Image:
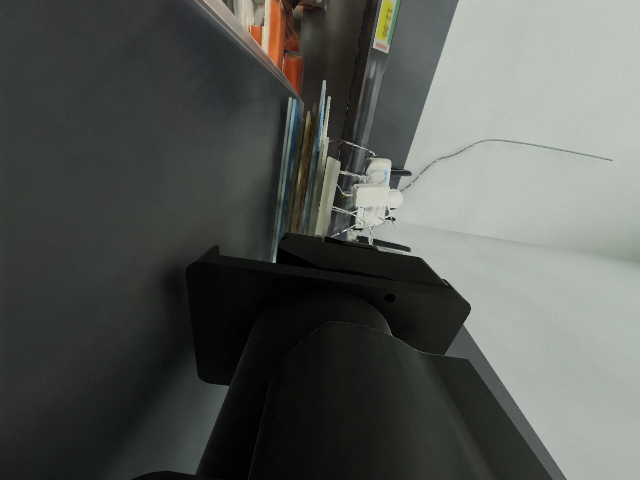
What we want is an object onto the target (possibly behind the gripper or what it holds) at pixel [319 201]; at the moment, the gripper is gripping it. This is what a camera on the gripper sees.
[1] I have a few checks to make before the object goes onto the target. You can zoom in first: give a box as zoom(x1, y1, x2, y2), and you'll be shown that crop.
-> zoom(180, 70, 460, 350)
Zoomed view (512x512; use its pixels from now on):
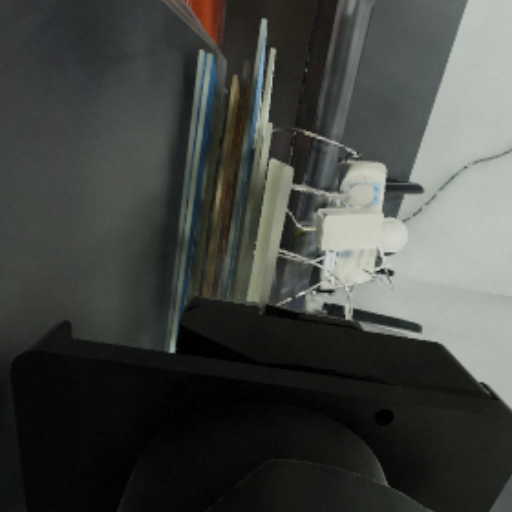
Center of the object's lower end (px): (256, 265)

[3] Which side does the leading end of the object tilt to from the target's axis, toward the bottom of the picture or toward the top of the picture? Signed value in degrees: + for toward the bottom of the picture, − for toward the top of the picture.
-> 0

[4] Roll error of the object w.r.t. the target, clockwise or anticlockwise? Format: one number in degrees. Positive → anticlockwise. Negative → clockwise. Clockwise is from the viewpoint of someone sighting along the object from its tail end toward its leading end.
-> 17
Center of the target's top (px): (255, 240)
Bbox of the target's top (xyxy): [242, 122, 275, 329]
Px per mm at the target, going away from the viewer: 0.0
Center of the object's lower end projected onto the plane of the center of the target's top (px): (251, 264)
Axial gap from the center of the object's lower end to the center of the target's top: 3.8 mm
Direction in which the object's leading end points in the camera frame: [-0.99, -0.15, -0.05]
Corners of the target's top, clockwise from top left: (275, 122), (242, 329), (244, 304), (262, 189)

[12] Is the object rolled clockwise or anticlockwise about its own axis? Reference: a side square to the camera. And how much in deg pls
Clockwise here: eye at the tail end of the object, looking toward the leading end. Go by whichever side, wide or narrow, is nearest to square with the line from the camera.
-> Anticlockwise, 16°
